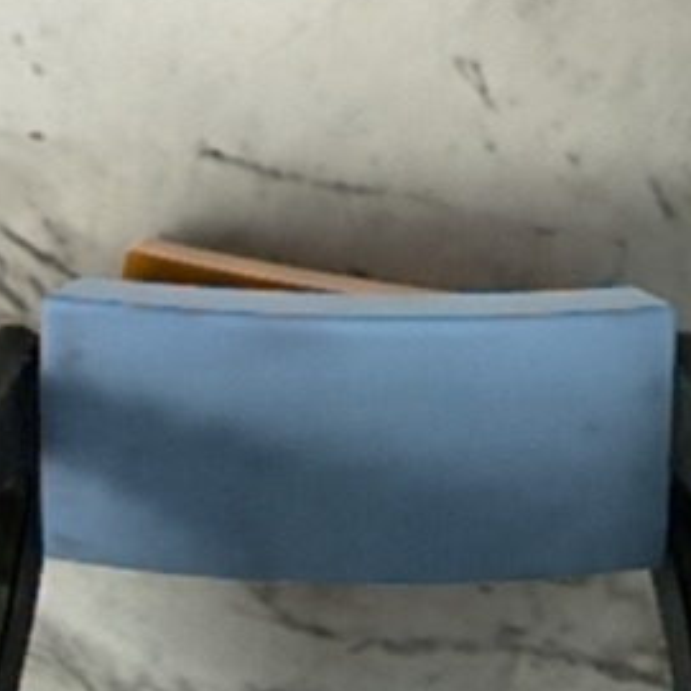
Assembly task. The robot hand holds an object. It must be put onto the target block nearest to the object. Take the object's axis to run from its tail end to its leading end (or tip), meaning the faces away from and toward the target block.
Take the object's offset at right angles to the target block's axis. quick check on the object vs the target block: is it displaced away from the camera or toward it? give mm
toward the camera, 1.7 mm
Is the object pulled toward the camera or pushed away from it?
pulled
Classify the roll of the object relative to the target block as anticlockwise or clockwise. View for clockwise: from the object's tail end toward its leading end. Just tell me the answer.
Anticlockwise
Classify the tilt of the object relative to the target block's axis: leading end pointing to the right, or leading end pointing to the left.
Right
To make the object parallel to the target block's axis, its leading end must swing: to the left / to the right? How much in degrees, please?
Left, 4°
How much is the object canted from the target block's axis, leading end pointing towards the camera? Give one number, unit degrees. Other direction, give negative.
-1
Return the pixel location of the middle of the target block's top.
x=354, y=411
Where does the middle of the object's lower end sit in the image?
x=356, y=417
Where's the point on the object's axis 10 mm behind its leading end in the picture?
x=356, y=444
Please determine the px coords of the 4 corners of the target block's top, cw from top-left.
x=124, y=246, x=618, y=322, x=573, y=540, x=83, y=472
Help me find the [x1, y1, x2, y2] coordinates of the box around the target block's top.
[83, 246, 618, 540]
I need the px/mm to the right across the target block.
8.8
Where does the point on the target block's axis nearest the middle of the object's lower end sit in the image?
x=359, y=431
